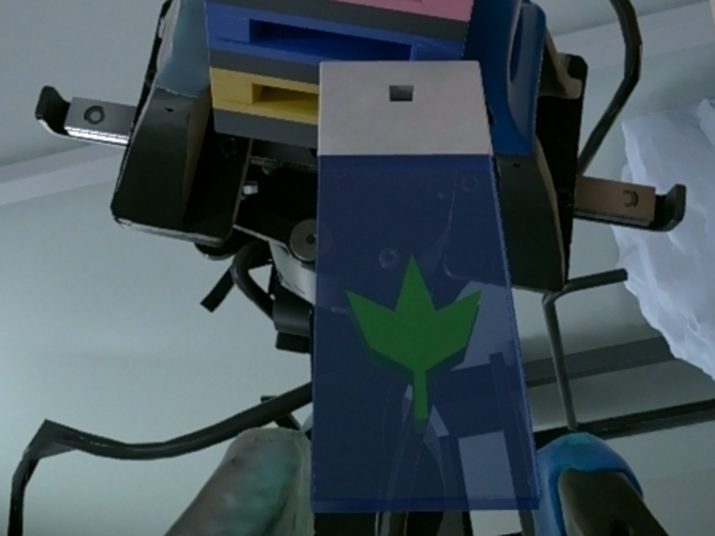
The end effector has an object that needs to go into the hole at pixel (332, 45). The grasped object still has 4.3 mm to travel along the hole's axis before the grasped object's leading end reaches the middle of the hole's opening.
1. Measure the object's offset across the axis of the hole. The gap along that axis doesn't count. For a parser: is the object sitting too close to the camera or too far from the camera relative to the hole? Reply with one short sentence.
It is too close to the camera.
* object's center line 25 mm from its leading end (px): (406, 176)
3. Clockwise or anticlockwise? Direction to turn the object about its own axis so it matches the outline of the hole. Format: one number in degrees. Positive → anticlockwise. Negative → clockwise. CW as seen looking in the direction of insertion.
-4
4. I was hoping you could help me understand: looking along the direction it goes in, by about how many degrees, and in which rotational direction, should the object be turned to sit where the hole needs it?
4° clockwise
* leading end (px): (399, 67)
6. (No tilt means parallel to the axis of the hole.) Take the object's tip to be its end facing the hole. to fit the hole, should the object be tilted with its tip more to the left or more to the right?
right
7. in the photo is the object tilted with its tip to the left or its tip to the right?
left
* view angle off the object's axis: 40 deg
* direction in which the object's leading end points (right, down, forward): [-0.02, -0.70, 0.71]
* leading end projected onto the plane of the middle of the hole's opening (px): (403, 49)
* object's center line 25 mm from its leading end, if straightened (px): (375, 187)
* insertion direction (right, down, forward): [0.16, -0.77, 0.62]
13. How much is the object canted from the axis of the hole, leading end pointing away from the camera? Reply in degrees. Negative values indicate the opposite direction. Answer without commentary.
+8
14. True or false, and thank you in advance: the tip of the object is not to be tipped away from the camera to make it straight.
True
